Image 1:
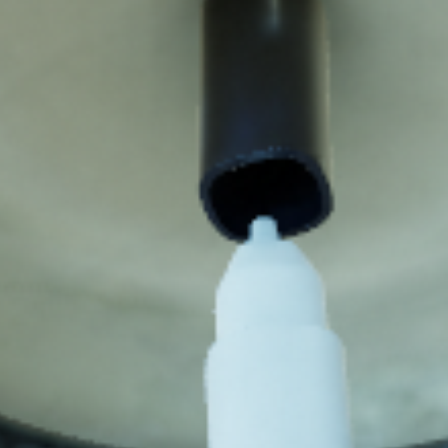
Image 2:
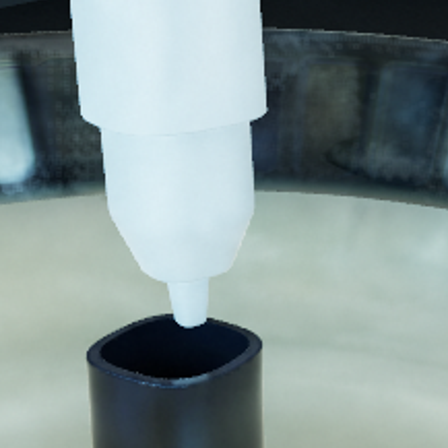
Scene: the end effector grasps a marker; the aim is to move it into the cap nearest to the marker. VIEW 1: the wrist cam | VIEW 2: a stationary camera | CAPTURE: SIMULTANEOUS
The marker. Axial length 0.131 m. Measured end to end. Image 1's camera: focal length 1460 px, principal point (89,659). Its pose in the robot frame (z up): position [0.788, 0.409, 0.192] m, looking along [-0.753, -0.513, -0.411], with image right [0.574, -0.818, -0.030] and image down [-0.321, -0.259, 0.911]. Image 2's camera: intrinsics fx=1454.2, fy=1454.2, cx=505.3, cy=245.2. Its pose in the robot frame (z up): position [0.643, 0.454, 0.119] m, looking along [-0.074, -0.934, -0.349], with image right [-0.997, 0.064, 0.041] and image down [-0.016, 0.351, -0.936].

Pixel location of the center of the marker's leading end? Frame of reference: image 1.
(262,221)
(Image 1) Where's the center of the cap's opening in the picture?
(266,198)
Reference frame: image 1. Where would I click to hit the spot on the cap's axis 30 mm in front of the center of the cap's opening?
(270,376)
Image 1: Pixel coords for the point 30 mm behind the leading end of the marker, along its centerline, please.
(276,397)
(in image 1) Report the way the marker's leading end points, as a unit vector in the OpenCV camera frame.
[-0.01, -0.90, 0.43]
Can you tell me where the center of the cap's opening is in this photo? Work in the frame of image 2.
(175,347)
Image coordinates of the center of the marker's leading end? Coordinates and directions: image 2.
(191,325)
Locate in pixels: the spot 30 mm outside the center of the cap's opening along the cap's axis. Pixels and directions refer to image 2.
(164,93)
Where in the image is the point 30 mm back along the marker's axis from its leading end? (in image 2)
(171,68)
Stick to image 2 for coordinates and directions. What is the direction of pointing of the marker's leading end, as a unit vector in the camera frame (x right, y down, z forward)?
[0.00, 0.94, 0.33]
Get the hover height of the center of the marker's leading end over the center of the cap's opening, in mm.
2.4 mm
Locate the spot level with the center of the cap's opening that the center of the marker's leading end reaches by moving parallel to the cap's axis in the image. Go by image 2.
(192,344)
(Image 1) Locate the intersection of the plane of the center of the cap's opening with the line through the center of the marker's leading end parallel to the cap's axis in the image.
(262,208)
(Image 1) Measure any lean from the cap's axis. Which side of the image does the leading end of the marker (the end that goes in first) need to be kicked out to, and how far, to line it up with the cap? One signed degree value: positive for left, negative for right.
-2°
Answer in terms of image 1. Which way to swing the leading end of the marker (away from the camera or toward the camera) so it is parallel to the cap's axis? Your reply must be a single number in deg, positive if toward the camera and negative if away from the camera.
1
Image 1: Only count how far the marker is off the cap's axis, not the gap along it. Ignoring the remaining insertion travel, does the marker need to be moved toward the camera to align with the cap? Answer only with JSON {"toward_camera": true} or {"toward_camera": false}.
{"toward_camera": true}
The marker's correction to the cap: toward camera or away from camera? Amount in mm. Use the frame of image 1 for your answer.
Toward camera, 1.9 mm.
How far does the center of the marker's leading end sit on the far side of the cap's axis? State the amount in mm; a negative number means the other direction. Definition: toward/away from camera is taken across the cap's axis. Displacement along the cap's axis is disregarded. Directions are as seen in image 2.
0.6
